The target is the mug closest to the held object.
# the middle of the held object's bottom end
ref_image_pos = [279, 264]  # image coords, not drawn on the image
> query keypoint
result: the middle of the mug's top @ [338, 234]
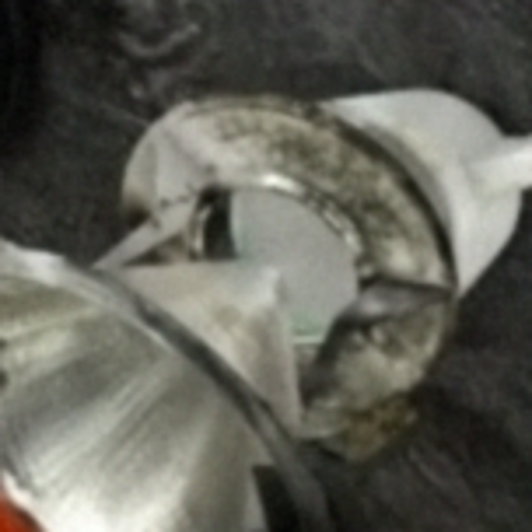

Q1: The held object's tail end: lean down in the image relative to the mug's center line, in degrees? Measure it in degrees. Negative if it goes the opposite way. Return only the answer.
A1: 13
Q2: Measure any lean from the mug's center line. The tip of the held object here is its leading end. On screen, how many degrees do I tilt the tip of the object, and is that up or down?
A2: 13°, down
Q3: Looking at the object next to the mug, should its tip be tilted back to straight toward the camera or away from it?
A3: Its tip should be tilted back away from the camera.
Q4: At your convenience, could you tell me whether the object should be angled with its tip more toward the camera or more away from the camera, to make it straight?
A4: Away
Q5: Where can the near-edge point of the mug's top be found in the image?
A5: [444, 173]
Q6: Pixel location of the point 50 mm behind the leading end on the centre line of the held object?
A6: [184, 377]
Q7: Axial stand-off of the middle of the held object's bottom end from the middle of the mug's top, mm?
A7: 34.3 mm
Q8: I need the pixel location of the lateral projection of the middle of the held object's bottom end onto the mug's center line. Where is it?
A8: [284, 266]
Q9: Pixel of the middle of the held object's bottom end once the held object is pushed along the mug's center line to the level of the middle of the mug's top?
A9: [334, 232]
